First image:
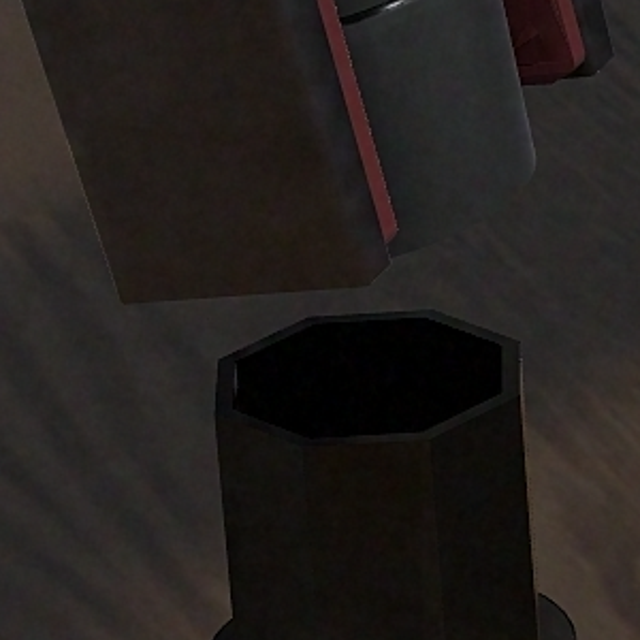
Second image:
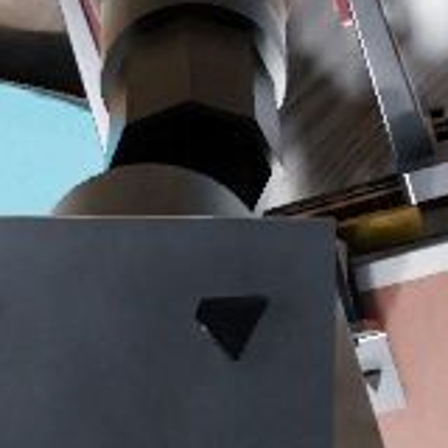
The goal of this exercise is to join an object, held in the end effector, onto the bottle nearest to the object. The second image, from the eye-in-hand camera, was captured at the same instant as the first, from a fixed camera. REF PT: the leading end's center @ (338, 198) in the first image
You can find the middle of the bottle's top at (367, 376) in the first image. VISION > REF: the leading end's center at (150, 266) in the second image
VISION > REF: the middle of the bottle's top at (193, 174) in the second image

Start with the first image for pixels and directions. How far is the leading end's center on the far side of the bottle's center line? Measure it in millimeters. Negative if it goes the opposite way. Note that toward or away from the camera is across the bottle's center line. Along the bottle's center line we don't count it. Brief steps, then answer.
The first image: leading end at (338, 198), bottle at (367, 376)
The second image: leading end at (150, 266), bottle at (193, 174)
Let g be the gap along the axis, d the offset away from the first image's camera, and s the offset to the right in the first image
s ≈ -1.1 mm
In the first image it looks 13.9 mm out along the axis: 0.91 g + 0.42 d = 13.9
In the second image it looks -5.8 mm across the axis (right is positive): 0.89 d + 0.46 s = -5.8
Solving: g = 18.0 mm, d = -5.9 mm
Answer: -5.9
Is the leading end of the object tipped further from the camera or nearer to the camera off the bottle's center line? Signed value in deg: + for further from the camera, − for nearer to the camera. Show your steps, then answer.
If it were straight, the object would be seen about 66° from end-on
It's seen about 70° from end-on
Its rear end leans 70 - 66 = 4° further from the camera, so its leading end points nearer to the camera
Answer: -4
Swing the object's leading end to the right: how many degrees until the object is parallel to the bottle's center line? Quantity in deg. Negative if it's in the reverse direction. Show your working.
Leading end at (338, 198)
10 mm back along its center line: (311, 79)
If it were straight, that would be at (328, 79)
The difference has a component of 16.3 px to the left
At about 13.02 px/mm, that's 16.3 / 13.02 = 1.3 mm
Its rear end leans asin(1.3 / 10) = 7° that way, so its leading end points to the right
Answer: -7
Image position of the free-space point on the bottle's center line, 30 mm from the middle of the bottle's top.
(337, 26)
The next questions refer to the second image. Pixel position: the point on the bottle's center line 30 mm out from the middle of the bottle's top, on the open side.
(194, 316)
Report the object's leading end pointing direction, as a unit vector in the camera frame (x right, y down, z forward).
[0.05, -0.50, 0.87]
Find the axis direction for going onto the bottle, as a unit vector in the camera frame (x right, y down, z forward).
[0.04, -0.61, 0.79]
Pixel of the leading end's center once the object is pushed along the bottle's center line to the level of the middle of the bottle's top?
(153, 185)
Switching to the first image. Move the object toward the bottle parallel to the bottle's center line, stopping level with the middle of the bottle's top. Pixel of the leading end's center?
(355, 409)
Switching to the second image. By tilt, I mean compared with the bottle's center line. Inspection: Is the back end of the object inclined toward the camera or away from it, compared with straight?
The back end is inclined 8° toward the camera.
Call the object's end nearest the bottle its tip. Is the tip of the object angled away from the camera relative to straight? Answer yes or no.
yes
